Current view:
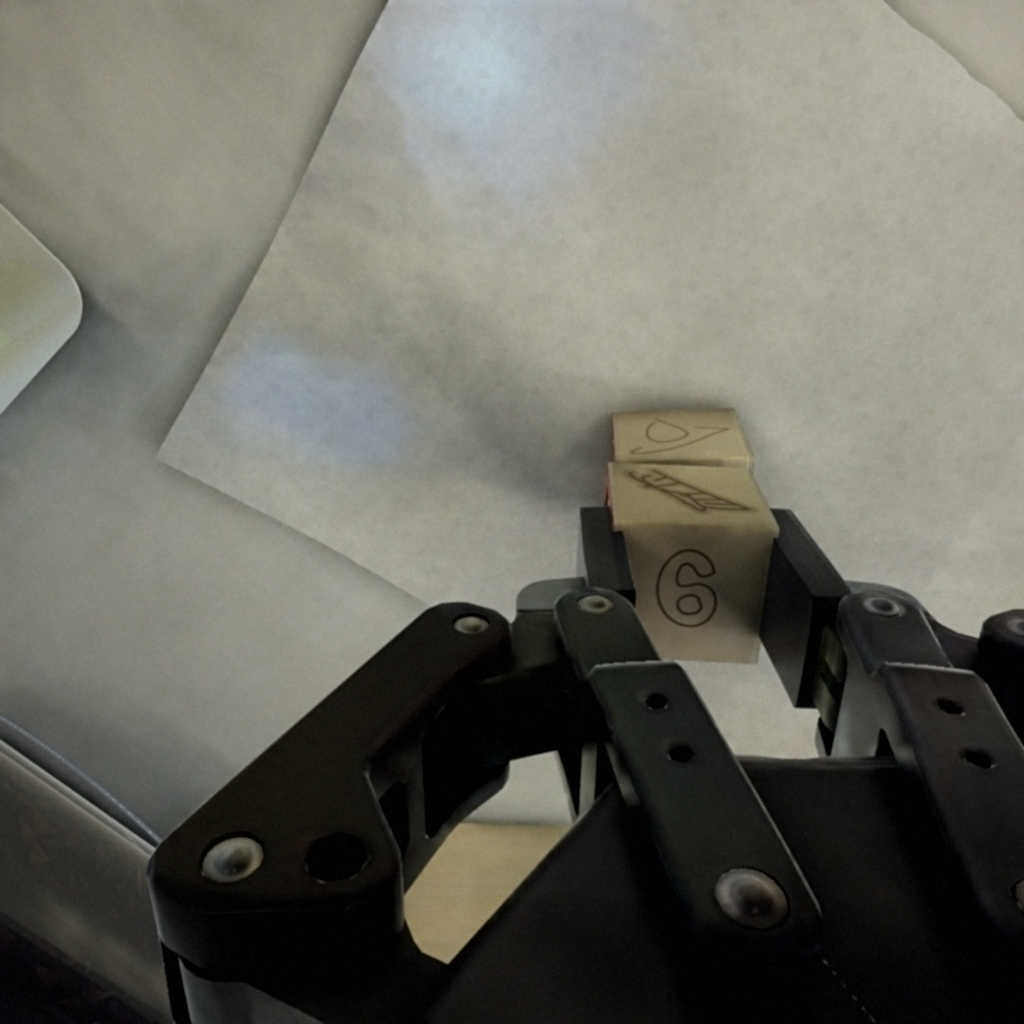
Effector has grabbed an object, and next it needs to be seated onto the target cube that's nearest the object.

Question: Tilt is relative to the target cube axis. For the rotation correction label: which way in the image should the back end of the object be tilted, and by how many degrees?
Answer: Left, 2°
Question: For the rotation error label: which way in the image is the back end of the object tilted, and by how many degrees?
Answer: Right, 2°
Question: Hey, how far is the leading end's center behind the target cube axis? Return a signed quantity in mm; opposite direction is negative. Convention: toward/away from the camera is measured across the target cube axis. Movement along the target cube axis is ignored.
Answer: -2
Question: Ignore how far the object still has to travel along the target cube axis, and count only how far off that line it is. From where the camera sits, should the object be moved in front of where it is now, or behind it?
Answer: behind
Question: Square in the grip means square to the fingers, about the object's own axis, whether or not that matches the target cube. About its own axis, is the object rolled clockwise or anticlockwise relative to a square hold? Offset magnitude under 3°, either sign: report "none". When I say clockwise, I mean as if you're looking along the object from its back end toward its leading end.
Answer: none
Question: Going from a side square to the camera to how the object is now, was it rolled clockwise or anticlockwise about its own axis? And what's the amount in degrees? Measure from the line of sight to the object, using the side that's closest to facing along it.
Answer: clockwise, 18°
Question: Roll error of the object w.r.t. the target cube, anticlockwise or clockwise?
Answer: clockwise
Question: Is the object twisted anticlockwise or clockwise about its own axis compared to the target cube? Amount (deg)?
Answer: clockwise, 5°
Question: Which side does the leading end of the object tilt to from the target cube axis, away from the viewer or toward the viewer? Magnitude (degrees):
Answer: away, 3°
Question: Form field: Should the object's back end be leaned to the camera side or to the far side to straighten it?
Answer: The back end should be leaned 3° to the far side.
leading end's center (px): (670, 527)
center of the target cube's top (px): (682, 519)
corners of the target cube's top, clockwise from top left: (614, 460), (754, 456), (746, 573), (616, 575)
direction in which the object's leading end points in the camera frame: [0.06, -0.42, 0.91]
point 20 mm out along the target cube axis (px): (692, 566)
